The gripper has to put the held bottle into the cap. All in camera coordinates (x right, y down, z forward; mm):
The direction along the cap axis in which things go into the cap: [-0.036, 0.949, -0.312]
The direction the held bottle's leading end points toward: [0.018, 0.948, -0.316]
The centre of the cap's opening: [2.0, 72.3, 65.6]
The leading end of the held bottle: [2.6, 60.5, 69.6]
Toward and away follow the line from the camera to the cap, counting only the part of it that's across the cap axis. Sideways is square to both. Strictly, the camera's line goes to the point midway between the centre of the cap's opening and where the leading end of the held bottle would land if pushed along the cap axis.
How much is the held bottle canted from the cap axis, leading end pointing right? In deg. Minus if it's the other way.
3
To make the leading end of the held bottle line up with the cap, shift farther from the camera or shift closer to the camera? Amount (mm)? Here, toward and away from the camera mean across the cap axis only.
closer, 0.1 mm
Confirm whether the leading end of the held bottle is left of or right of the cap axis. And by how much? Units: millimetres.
right, 0.1 mm
